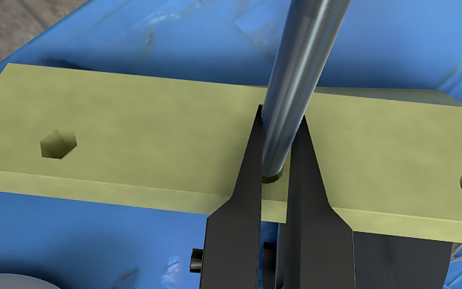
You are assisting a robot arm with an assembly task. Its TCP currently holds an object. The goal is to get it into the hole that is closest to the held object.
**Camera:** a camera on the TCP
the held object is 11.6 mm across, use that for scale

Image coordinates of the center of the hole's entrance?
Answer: (264, 165)
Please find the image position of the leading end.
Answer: (265, 161)
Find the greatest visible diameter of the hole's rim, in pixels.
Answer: 40 px
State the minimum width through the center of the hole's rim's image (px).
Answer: 35 px
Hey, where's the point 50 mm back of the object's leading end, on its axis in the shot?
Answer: (300, 59)
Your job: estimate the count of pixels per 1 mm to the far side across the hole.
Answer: 2.5
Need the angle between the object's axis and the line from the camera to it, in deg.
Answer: 30°
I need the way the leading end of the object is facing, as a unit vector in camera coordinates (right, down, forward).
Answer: [-0.11, 0.62, 0.78]
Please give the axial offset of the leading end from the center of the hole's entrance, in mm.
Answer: 3.8 mm
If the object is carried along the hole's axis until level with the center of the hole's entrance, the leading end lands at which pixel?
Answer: (265, 166)
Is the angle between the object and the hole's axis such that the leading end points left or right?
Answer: Left
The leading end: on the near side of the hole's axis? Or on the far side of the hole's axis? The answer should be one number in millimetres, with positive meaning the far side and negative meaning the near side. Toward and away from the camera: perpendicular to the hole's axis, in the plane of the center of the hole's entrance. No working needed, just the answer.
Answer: -0.5
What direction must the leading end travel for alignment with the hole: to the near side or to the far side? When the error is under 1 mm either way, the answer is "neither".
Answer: neither
